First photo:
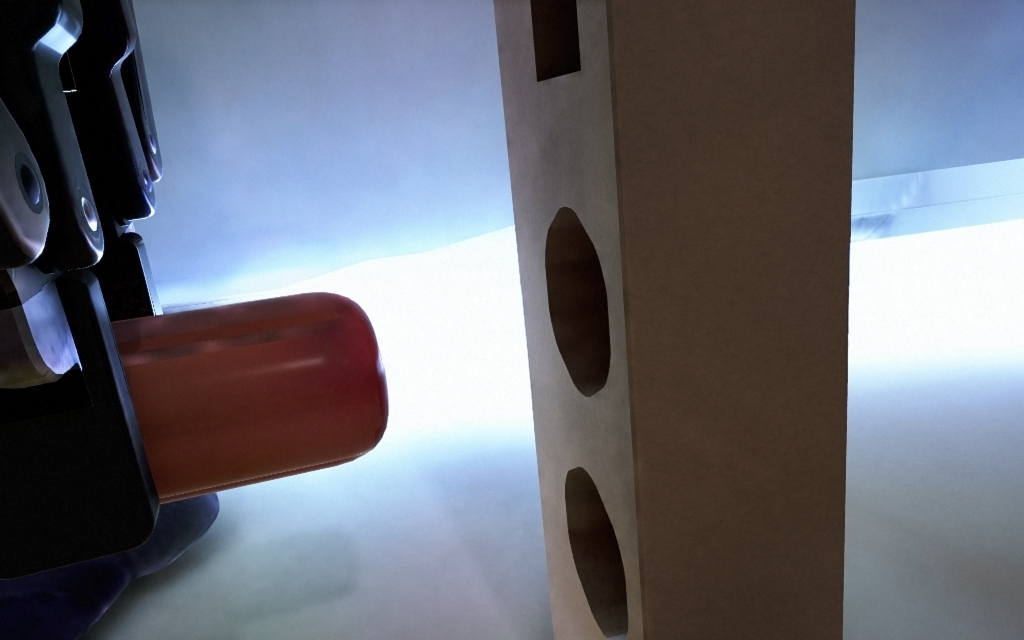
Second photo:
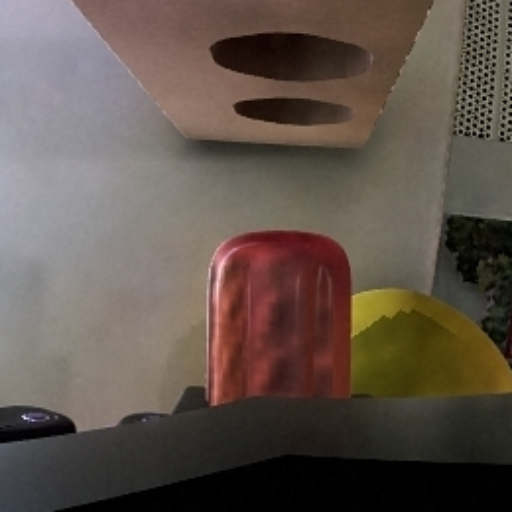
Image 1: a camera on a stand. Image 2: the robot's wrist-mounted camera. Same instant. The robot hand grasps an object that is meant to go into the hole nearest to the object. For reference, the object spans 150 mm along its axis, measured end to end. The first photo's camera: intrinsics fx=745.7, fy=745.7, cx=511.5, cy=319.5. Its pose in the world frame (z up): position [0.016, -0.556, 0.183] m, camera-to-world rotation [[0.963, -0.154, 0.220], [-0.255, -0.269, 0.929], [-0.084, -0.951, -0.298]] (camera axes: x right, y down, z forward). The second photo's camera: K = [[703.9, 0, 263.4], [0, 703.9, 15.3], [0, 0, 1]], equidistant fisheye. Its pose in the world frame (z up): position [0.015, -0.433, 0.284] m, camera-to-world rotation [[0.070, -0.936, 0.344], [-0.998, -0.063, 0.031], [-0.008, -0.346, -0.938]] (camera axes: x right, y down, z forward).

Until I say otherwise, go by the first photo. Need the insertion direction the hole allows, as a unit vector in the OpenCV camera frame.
[0.96, -0.15, 0.22]
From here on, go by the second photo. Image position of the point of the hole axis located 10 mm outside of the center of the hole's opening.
(288, 107)
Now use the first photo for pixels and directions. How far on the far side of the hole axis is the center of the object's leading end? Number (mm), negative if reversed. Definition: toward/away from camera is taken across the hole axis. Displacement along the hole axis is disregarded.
1.8
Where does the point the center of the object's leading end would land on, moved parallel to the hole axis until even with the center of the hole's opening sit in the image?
(576, 335)
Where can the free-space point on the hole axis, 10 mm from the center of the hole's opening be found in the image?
(520, 311)
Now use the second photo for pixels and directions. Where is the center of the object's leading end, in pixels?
(280, 230)
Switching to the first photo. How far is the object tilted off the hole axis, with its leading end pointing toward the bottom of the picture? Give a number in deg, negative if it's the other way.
-1
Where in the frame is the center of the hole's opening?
(574, 303)
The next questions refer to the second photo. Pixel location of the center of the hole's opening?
(291, 59)
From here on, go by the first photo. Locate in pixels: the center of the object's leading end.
(384, 368)
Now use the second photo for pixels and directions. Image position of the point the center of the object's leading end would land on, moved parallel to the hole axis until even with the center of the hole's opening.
(291, 67)
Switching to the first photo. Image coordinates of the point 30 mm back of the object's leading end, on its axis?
(195, 403)
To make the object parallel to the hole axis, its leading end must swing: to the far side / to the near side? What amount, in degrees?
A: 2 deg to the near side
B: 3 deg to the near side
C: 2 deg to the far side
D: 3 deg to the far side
B
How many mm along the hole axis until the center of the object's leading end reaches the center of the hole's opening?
34.4 mm
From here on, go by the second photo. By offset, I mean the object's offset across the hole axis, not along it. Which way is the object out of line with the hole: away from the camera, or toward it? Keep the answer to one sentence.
It is out of line away from the camera.
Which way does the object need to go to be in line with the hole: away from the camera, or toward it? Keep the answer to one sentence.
It needs to go toward the camera.
